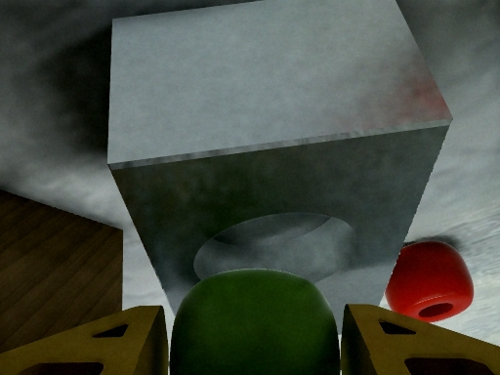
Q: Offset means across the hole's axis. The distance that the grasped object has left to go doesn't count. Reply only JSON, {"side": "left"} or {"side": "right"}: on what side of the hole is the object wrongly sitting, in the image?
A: {"side": "left"}
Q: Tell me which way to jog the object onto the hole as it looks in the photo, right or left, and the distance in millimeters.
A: Right, 5.2 millimeters
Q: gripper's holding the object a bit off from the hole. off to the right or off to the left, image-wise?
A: to the left
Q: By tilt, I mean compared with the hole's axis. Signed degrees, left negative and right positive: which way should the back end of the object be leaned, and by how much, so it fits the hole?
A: +8°
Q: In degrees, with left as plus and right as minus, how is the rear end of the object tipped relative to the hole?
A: +8°
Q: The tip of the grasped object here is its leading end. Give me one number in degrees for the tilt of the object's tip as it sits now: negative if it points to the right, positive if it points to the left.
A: -8°
